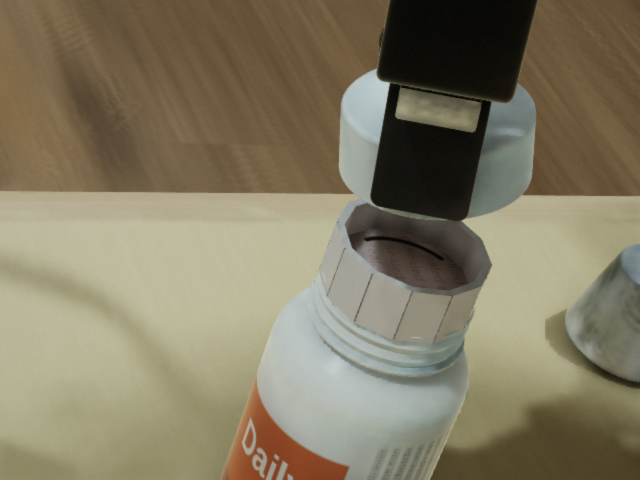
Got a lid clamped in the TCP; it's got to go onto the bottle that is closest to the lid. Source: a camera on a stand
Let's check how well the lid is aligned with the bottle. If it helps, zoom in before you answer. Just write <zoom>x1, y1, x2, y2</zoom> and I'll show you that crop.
<zoom>260, 50, 580, 370</zoom>
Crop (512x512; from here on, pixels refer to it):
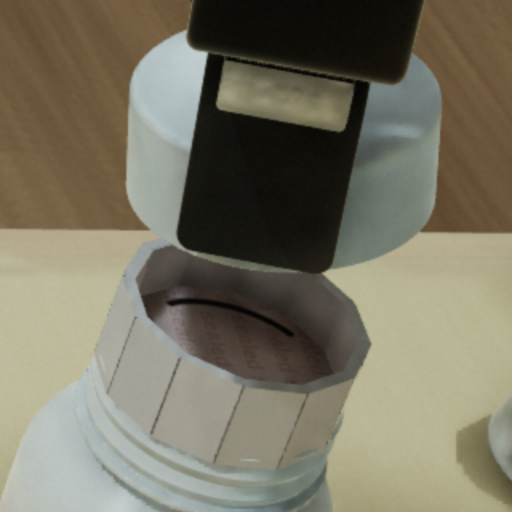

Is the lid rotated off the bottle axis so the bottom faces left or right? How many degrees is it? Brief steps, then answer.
Bottom at x=280, y=189
10 mm back along its center line: x=283, y=129
If it were straight, that would be at x=302, y=133
The difference has a component of 18.8 px left
At about 7.07 px/mm, that's 18.8 / 7.07 = 2.7 mm
Its top leans asin(2.7 / 10) = 16° that way, so its bottom points right
Final answer: Right, 16°

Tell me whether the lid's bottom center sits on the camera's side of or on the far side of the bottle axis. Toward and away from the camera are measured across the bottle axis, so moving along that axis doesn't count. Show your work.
Bottom at x=280, y=189, bottle at x=247, y=309
Gap along the axis ≈ 21.8 mm
Pushed straight on, it lands at x=234, y=307
Its miss has a component of 3.1 px towards the camera
Scale that way ≈ 3.75 px/mm
Offset = 3.1 / 3.75 = 0.8 mm
Final answer: Camera's side
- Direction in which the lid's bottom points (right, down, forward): [-0.01, 0.83, 0.55]
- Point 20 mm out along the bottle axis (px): x=289, y=201
